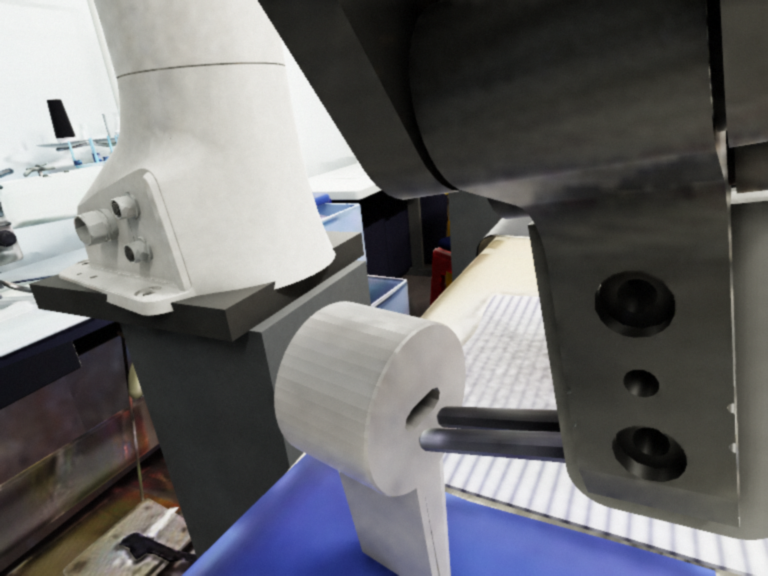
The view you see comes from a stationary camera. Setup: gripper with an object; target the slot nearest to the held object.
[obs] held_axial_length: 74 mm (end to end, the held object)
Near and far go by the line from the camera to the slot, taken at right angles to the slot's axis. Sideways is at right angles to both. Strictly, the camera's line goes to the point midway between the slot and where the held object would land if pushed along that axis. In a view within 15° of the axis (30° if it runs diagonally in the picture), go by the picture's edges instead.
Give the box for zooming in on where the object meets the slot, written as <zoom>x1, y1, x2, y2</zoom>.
<zoom>310, 276, 610, 576</zoom>
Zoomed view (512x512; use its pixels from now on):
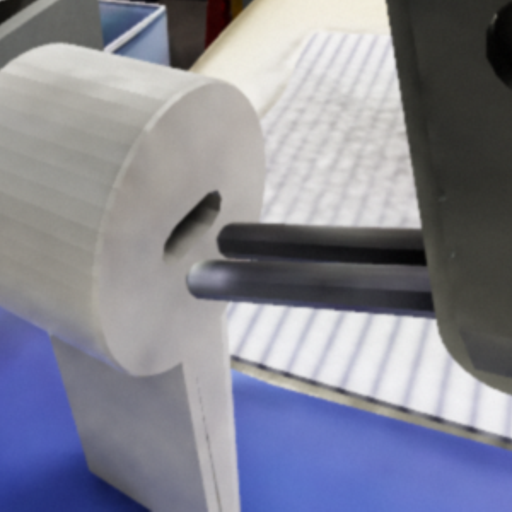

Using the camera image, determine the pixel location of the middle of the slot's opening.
(193, 227)

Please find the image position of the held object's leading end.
(206, 258)

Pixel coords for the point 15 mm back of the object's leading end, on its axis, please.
(320, 266)

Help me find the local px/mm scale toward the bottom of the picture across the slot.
8.3

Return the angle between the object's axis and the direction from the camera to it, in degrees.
52 degrees

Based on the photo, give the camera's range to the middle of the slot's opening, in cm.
10.3 cm

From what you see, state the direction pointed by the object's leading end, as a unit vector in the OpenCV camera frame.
[-0.73, 0.14, 0.67]

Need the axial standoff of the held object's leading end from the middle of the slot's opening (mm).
4.7 mm

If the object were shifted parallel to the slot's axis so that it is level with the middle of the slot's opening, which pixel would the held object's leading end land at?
(173, 245)

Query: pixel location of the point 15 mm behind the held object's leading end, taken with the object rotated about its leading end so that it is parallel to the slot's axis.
(326, 305)

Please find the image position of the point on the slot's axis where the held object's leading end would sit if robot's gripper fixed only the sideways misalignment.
(225, 239)

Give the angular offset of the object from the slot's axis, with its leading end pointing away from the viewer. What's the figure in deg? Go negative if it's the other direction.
+12

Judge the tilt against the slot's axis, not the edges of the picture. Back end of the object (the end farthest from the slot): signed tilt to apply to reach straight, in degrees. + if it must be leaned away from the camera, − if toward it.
12°

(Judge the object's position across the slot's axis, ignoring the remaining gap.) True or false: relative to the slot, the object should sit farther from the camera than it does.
True

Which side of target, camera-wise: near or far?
Near.

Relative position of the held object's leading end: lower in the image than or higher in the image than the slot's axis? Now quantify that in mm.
lower, 2.9 mm

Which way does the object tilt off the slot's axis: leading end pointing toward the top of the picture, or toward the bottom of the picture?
down

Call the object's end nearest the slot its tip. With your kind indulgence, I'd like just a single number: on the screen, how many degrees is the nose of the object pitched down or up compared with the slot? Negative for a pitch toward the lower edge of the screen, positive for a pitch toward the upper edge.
-14°

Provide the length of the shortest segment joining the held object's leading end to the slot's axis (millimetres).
4.3 mm

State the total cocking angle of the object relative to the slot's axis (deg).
18 degrees
